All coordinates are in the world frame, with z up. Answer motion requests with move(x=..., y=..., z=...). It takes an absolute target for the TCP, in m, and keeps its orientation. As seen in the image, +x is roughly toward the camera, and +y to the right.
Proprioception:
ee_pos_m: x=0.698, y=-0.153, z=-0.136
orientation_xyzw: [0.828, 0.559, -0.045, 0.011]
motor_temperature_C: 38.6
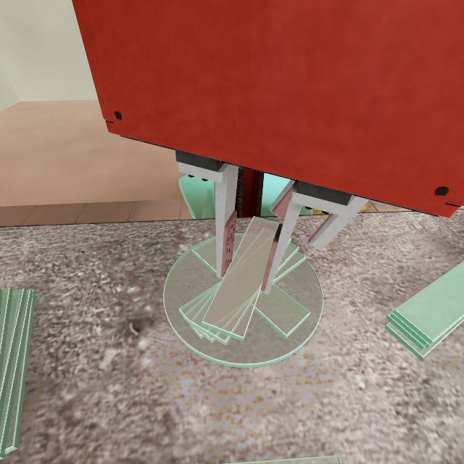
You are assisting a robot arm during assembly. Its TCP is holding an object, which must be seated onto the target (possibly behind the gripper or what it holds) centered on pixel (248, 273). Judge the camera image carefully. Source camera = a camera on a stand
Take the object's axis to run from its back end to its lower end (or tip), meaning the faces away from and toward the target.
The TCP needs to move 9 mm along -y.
move(x=0.698, y=-0.162, z=-0.136)

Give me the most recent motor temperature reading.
38.6 C
